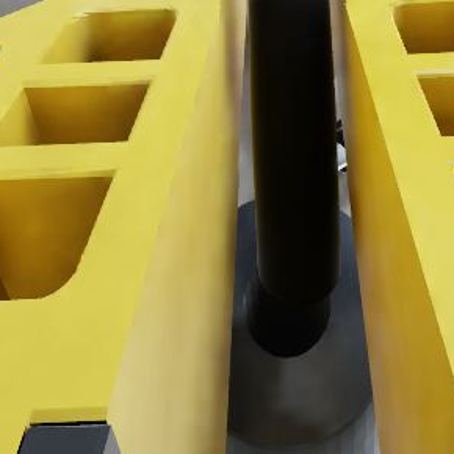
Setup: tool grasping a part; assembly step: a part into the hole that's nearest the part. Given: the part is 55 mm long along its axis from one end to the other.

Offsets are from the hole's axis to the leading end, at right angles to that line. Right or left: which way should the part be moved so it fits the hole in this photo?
left

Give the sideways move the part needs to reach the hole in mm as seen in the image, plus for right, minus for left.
-2 mm

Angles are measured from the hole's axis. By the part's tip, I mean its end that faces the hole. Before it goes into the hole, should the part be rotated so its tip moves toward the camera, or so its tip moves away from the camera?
It should be rotated so its tip moves away from the camera.

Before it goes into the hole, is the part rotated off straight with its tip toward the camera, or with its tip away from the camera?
It's rotated with its tip toward the camera.

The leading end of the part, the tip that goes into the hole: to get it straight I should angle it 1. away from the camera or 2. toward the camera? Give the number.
1
